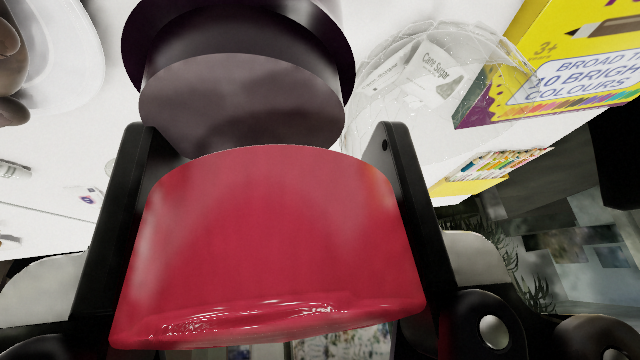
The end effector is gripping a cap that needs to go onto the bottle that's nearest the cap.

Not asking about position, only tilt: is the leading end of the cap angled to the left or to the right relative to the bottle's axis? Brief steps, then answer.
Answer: Leading end at (280, 218)
20 mm back along its center line: (283, 321)
If it were straight, that would be at (285, 320)
The difference has a component of 3.0 px to the left
At about 5.52 px/mm, that's 3.0 / 5.52 = 0.5 mm
Its tail end leans asin(0.5 / 20) = 1° that way, so its leading end points to the right
Answer: right

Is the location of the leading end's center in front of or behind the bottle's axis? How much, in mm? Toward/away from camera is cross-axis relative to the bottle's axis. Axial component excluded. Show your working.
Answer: Leading end at (280, 218), bottle at (252, 131)
Gap along the axis ≈ 18.9 mm
Pushed straight on, it lands at (276, 143)
Its miss has a component of 11.8 px away from the viewer
Scale that way ≈ 2.26 px/mm
Offset = 11.8 / 2.26 = 5.2 mm
Answer: 5.2 mm behind

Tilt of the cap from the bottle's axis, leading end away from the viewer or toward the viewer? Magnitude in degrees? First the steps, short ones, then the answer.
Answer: If it were straight, the cap would be seen about 76° from end-on
It's seen about 65° from end-on
Its tail end leans 76 - 65 = 11° toward the viewer, so its leading end points away from the viewer
Answer: 11° away

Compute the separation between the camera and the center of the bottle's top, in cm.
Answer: 6.0 cm

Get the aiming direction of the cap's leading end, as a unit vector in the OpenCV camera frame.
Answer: [-0.11, -0.83, 0.54]

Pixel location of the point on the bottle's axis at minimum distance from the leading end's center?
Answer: (252, 213)
